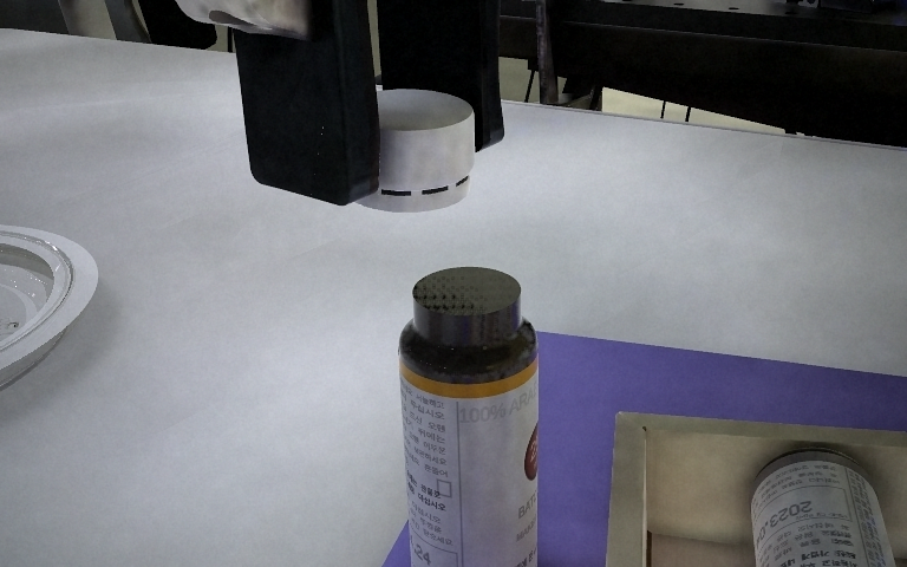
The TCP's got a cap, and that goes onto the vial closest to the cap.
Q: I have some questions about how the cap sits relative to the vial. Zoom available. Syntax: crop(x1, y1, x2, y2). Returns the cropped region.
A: crop(210, 10, 590, 390)
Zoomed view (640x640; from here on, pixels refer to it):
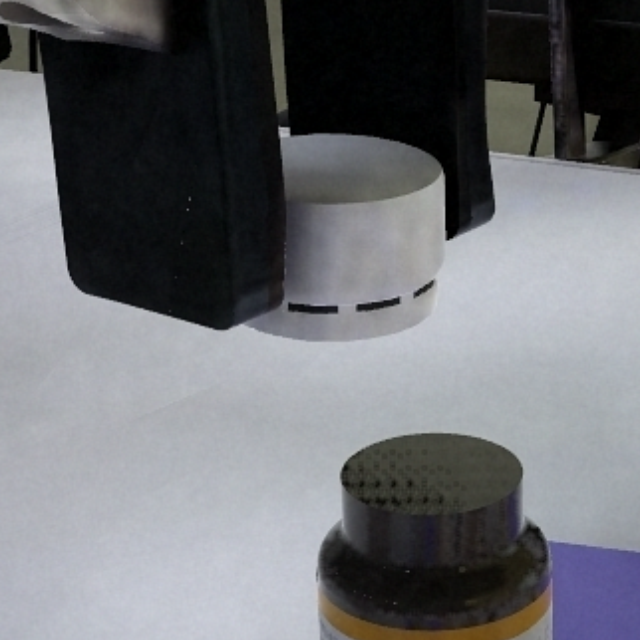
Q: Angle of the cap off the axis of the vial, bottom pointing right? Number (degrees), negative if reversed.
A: -3
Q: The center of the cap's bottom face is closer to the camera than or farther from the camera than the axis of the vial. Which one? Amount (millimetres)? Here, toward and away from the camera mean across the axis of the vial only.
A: farther, 3 mm
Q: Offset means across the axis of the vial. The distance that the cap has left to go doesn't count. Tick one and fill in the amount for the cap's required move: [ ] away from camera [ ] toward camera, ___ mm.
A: Toward camera, 3 mm
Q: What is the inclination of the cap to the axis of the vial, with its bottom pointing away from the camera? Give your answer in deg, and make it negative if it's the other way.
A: 1
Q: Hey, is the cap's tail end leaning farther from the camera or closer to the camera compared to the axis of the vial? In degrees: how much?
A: closer, 1 deg
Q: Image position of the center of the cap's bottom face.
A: (330, 300)
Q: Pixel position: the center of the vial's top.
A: (431, 471)
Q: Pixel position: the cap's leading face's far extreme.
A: (331, 261)
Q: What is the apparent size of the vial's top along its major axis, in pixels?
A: 183 px
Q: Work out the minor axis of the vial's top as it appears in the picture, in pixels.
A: 81 px
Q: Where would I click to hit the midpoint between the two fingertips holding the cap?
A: (301, 256)
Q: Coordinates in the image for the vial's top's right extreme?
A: (523, 467)
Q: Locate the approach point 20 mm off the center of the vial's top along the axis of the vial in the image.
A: (425, 282)
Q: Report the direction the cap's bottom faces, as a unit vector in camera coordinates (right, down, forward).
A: [-0.02, 0.89, 0.46]
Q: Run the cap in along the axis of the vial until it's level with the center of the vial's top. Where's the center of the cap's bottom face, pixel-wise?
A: (340, 460)
